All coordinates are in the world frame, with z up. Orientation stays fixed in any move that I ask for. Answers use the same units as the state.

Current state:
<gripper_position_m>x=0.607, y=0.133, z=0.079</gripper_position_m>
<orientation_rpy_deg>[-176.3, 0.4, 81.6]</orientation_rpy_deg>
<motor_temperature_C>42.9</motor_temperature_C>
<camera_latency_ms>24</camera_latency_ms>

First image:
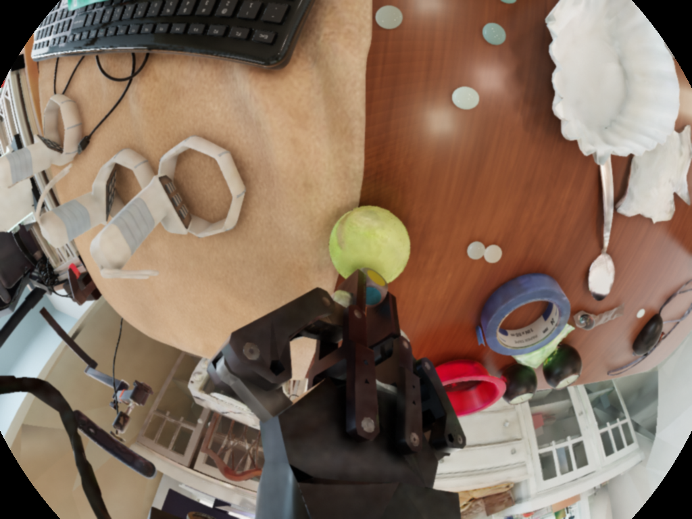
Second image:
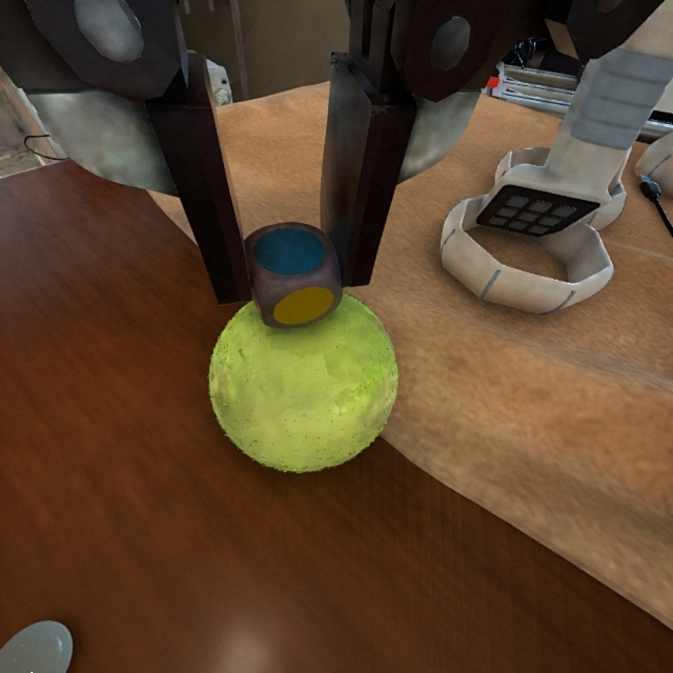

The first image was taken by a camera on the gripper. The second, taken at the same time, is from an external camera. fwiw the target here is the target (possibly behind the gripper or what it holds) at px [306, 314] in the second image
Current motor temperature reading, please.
42.9 C
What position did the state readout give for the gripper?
x=0.607, y=0.133, z=0.079
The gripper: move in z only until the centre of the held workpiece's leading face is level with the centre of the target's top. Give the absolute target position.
x=0.607, y=0.133, z=0.076
